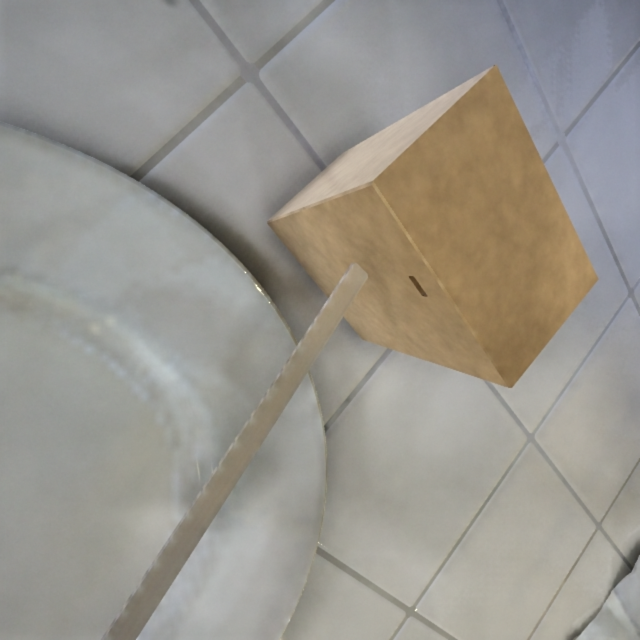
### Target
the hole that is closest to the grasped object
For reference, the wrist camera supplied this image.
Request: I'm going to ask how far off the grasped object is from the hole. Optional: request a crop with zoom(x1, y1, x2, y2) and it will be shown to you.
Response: zoom(220, 190, 450, 420)
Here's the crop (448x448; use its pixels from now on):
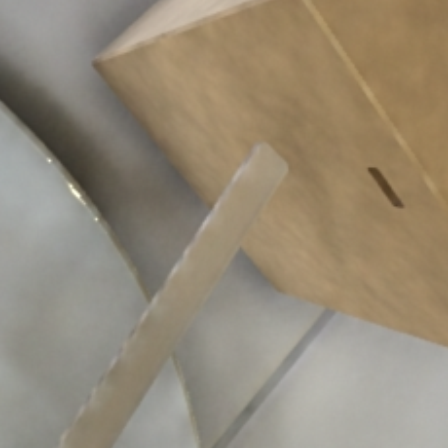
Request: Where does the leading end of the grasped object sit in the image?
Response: (274, 154)
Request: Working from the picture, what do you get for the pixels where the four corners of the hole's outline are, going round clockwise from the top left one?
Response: (365, 167), (377, 167), (405, 208), (394, 207)
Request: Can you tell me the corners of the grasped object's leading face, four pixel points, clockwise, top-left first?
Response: (256, 140), (262, 138), (291, 167), (285, 168)
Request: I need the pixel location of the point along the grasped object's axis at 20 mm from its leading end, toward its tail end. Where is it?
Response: (186, 287)
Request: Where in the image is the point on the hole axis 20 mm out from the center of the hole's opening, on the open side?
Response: (274, 307)
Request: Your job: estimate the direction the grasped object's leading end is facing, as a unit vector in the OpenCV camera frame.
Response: [0.53, -0.79, 0.31]
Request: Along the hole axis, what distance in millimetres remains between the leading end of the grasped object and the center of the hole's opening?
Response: 6 mm
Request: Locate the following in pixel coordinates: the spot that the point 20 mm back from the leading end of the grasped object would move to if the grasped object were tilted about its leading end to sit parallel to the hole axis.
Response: (159, 270)
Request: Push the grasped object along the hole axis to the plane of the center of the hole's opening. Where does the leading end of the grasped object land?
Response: (306, 121)
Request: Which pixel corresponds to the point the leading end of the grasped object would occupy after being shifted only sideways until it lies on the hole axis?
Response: (354, 221)
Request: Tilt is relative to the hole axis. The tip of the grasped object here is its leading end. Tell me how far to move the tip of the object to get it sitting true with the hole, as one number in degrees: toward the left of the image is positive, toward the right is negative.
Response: -11°
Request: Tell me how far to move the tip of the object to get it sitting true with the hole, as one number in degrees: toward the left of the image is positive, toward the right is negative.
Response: -11°
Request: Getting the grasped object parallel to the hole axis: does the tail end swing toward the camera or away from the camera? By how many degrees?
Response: Away, 5 degrees
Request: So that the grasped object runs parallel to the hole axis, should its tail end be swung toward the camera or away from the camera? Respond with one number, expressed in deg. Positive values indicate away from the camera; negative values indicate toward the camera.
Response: 5
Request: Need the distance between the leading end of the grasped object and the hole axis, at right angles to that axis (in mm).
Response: 13 mm
